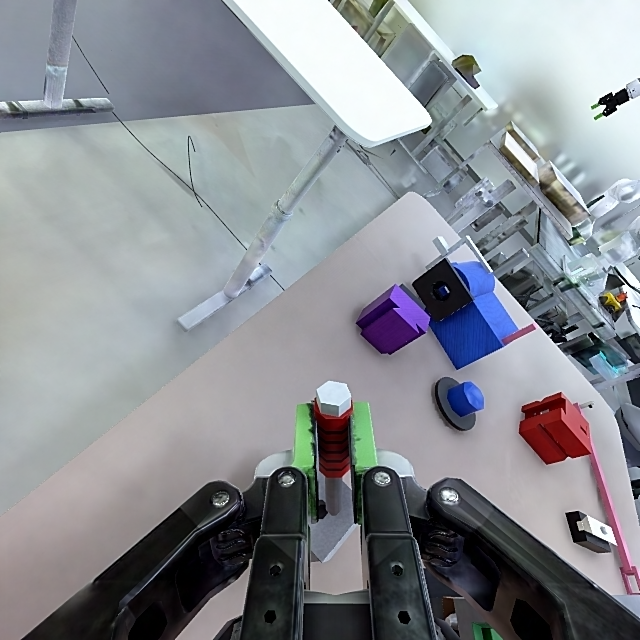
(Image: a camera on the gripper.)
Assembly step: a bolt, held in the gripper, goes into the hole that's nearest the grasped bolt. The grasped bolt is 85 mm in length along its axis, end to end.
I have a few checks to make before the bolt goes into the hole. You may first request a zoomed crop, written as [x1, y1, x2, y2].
[300, 470, 400, 570]
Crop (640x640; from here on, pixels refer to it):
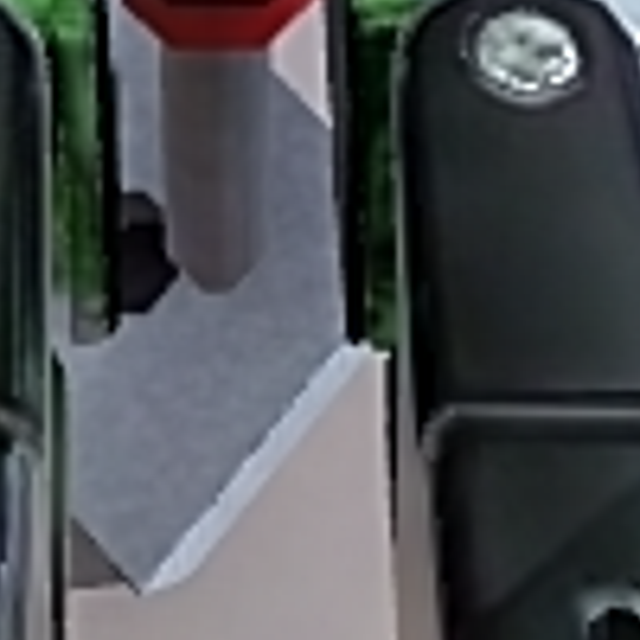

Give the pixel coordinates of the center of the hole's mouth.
(122,251)

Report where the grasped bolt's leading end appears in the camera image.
(216,264)

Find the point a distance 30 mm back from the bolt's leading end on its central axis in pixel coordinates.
(215,45)

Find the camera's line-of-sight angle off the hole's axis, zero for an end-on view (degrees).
7°

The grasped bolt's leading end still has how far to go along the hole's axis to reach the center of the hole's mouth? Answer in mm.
Can't tell exactly when looking along the axis: probably 0 to 20 mm. A look from the side would settle it.

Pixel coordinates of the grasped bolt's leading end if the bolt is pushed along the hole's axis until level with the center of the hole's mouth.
(222,272)

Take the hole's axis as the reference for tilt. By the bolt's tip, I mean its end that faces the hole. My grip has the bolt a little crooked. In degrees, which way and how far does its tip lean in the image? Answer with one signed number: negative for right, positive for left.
4°

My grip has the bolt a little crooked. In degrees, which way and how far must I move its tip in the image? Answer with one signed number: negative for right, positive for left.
-4°

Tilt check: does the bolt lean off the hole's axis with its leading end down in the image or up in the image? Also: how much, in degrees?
Down, 24°

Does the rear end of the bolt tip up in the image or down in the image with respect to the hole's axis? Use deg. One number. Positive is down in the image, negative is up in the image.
-24

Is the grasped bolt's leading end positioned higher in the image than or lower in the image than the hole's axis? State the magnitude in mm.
Lower, 1.6 mm

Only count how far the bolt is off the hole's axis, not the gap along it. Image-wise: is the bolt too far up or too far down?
Too far down
